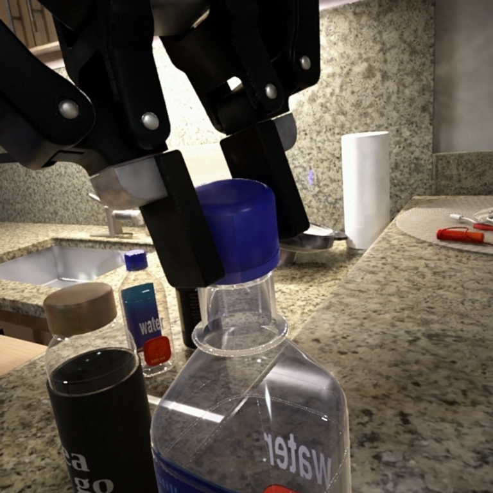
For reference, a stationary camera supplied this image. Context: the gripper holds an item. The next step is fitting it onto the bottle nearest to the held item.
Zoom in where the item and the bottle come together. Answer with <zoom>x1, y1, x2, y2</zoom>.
<zoom>150, 160, 320, 330</zoom>
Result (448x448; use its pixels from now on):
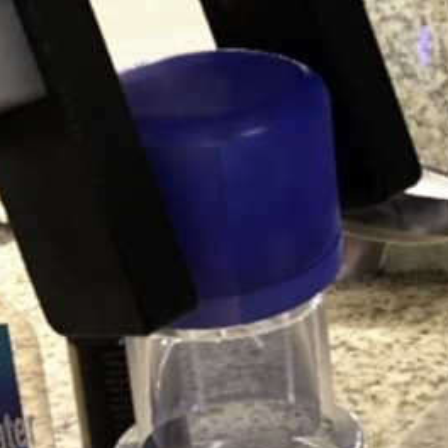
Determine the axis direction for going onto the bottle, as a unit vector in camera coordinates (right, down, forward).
[0.10, 0.96, 0.27]
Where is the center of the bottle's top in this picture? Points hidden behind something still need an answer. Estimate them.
(224, 305)
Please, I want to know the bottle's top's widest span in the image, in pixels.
205
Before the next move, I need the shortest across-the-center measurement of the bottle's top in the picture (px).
68
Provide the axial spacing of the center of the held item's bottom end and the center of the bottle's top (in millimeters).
5.4
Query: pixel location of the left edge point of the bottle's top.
(121, 317)
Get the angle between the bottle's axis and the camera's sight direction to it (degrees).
71
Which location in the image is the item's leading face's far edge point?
(211, 212)
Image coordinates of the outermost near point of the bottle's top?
(228, 342)
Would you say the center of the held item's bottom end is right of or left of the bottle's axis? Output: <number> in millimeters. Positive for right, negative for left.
-0.2
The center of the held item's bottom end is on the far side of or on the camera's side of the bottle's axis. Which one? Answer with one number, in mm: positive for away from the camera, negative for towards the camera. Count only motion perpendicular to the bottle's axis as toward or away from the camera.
-0.3
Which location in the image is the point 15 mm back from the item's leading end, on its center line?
(203, 152)
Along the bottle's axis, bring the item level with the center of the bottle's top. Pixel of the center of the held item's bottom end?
(222, 306)
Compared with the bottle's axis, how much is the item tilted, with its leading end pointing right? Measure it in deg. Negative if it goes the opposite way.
1
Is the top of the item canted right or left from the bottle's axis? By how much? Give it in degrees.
1° left
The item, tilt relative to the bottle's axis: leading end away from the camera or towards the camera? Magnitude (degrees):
10° away
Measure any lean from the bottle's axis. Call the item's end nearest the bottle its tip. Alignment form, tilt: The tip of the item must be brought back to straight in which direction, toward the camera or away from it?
The tip must be brought back 10° toward the camera.
